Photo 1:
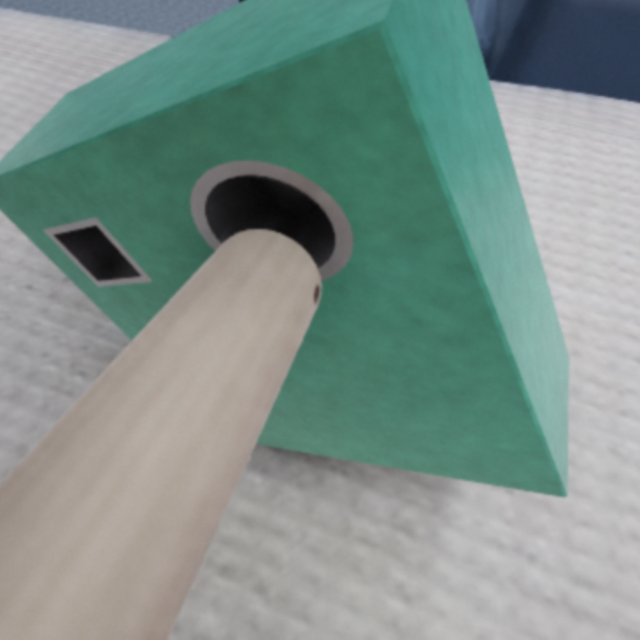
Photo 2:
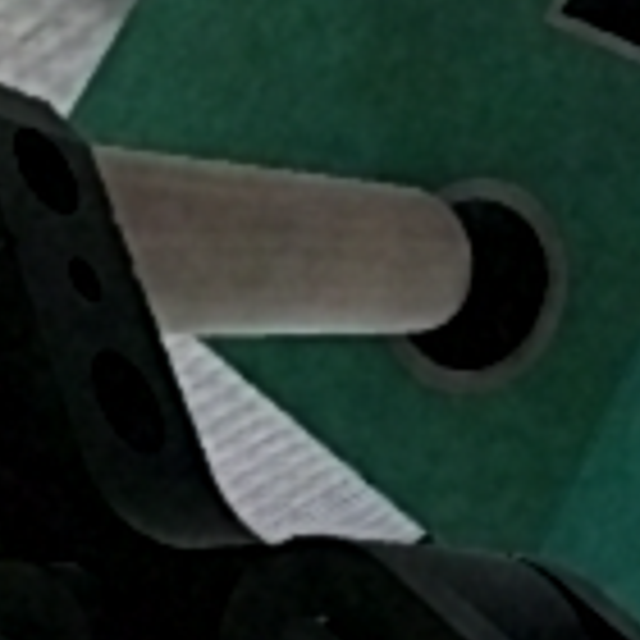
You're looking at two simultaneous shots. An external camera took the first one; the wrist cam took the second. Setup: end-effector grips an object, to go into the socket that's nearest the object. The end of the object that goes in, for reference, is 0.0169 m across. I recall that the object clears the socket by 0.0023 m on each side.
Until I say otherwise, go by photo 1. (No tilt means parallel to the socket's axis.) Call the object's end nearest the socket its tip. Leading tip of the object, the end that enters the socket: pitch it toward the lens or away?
Toward the lens

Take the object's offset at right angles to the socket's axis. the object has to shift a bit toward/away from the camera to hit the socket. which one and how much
toward, 1.3 mm

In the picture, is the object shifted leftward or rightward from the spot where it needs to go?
It's shifted rightward.
